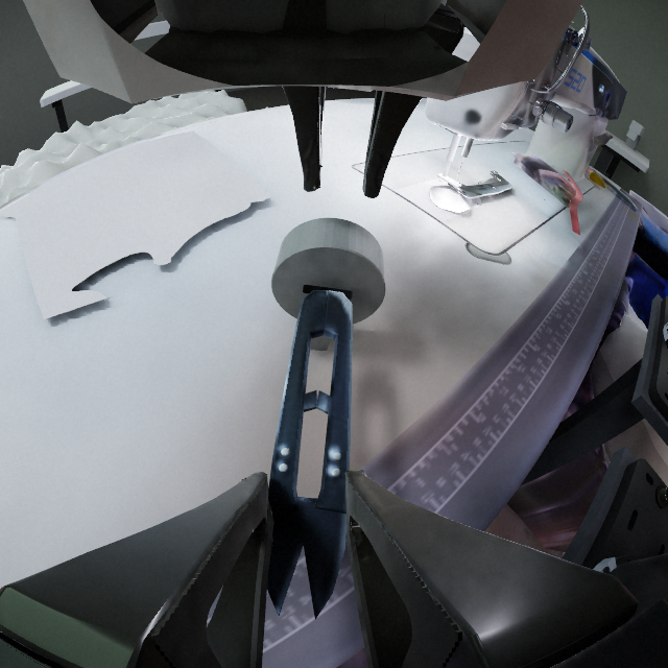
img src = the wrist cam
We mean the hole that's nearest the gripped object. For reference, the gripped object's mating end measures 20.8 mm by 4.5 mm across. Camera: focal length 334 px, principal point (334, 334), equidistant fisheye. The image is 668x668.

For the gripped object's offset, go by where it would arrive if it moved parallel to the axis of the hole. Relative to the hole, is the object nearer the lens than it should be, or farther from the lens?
Nearer

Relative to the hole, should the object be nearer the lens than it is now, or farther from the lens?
Farther

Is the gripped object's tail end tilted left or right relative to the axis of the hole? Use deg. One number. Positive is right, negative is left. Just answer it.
0

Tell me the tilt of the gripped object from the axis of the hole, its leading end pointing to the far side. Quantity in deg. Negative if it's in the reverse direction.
0

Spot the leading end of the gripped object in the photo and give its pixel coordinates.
(327, 293)

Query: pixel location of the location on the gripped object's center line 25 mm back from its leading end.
(323, 341)

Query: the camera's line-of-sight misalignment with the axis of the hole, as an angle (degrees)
46

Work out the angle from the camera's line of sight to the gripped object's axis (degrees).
46

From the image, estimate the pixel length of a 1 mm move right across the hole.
2.3

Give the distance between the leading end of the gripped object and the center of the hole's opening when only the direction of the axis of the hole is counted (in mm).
3.9

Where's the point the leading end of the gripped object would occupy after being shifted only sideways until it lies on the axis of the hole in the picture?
(327, 298)

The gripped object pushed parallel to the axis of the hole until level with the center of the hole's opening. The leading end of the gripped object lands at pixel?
(328, 286)
